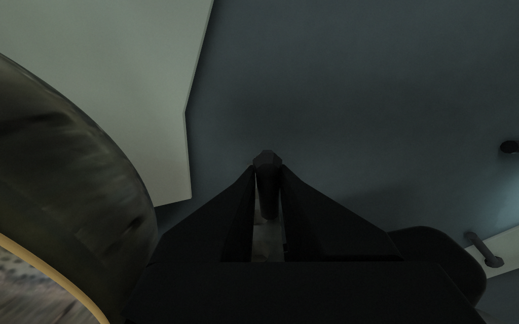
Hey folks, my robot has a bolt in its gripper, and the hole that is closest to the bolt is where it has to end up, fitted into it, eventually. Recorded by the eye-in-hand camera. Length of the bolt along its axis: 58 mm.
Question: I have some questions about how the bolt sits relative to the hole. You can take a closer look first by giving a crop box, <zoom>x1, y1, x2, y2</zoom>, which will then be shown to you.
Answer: <zoom>220, 130, 330, 240</zoom>
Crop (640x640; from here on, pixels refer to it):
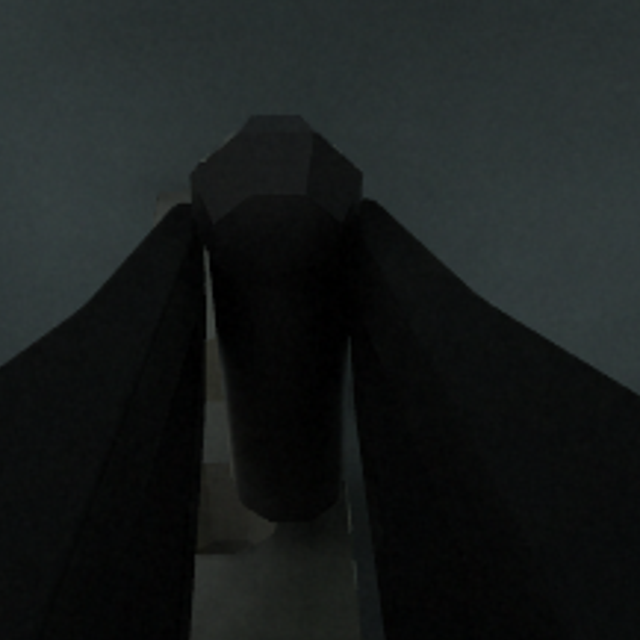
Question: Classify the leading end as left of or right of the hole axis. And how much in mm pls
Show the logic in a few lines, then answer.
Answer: Leading end at [288, 474], hole at [221, 506]
Gap along the axis ≈ 5.9 mm
Pushed straight in, it lands at [290, 504]
Its miss has a component of 68.3 px right
Scale that way ≈ 7.0 px/mm
Offset = 68.3 / 7.0 = 9.8 mm
=> Right, 9.8 mm
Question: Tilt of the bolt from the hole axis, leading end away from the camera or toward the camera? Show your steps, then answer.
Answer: If it were straight, the bolt would be seen about 44° from end-on
It's seen about 36° from end-on
Its rear end leans 44 - 36 = 8° toward the camera, so its leading end points away from the camera
=> Away
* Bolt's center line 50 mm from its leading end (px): [278, 192]
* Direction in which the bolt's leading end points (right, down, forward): [0.06, 0.79, 0.61]
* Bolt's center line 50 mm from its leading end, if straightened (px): [270, 156]
